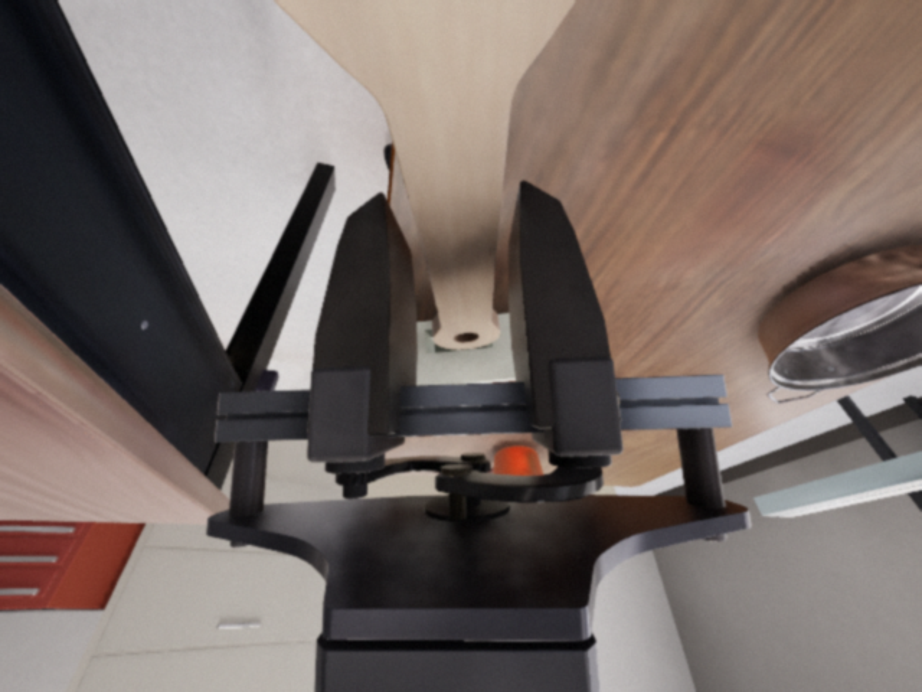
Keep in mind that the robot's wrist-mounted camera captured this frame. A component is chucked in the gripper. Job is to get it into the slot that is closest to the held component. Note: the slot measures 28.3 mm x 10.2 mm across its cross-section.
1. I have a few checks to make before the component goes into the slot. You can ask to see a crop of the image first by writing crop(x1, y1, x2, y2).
crop(360, 200, 580, 420)
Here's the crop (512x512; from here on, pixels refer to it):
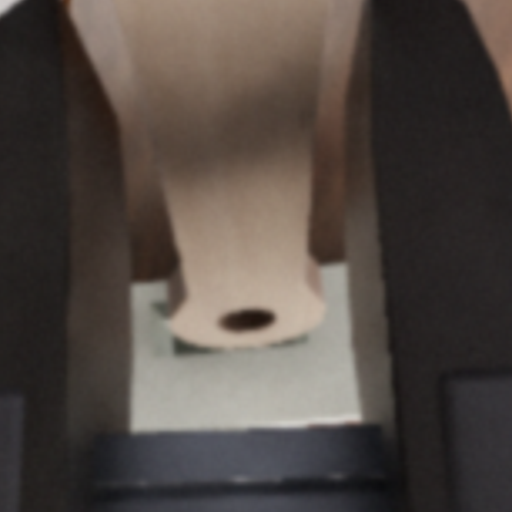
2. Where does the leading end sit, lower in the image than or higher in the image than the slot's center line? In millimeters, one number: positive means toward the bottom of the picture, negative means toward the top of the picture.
+1.8
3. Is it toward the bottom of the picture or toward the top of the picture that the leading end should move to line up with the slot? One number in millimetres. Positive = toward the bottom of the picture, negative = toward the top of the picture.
-1.8
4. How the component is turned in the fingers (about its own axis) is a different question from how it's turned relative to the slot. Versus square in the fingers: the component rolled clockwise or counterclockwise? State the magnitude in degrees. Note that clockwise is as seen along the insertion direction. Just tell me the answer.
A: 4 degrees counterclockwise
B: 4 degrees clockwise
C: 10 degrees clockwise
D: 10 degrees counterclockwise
A
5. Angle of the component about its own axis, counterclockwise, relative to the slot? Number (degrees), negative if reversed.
0
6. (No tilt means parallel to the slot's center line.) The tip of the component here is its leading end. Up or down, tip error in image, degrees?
Down 13°
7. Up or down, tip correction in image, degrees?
Up 13°
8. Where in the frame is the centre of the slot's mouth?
(228, 322)
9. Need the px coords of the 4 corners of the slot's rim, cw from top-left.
(149, 302), (302, 287), (308, 343), (153, 358)
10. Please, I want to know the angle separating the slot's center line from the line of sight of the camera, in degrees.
8
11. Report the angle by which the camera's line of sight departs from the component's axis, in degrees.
21
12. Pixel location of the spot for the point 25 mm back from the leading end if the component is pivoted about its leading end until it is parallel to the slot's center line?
(246, 306)
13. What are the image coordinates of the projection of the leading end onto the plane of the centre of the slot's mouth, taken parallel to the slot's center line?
(248, 332)
